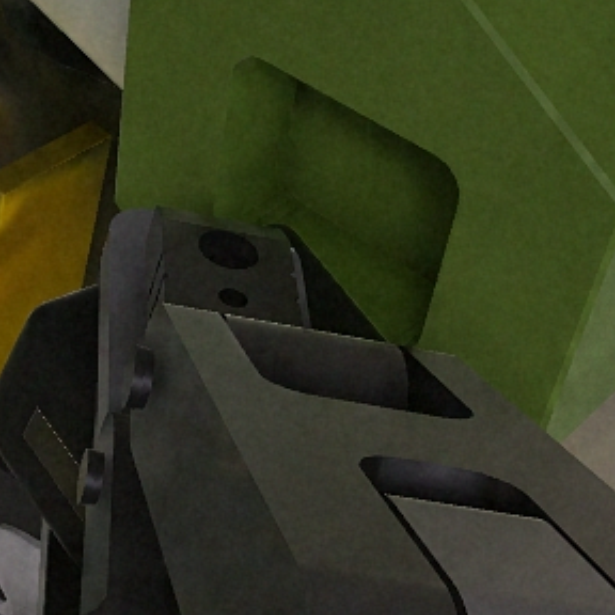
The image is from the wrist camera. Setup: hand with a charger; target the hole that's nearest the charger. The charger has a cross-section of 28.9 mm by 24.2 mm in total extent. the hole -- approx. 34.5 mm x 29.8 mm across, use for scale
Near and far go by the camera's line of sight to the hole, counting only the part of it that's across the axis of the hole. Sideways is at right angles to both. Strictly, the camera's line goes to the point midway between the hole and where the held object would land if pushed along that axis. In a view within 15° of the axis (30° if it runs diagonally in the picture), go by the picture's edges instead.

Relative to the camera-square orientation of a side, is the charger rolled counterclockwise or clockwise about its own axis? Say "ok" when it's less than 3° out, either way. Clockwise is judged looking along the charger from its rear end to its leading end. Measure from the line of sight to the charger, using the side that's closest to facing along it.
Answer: counterclockwise
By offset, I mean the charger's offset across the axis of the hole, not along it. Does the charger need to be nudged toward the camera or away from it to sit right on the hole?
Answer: Toward it
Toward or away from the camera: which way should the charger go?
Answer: Toward the camera
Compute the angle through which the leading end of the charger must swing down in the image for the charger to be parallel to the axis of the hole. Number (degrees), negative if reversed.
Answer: -10
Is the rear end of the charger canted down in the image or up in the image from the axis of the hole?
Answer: up
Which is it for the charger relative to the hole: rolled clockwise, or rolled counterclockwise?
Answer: clockwise
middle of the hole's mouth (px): (325, 205)
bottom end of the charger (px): (317, 349)
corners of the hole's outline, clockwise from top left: (235, 44), (467, 172), (413, 363), (210, 232)
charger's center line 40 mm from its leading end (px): (73, 457)
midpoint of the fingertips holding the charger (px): (166, 381)
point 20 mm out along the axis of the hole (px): (220, 275)
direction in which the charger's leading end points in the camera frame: [0.74, -0.29, 0.61]
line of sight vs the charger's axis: 47°
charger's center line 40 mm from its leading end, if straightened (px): (94, 516)
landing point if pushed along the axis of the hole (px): (350, 325)
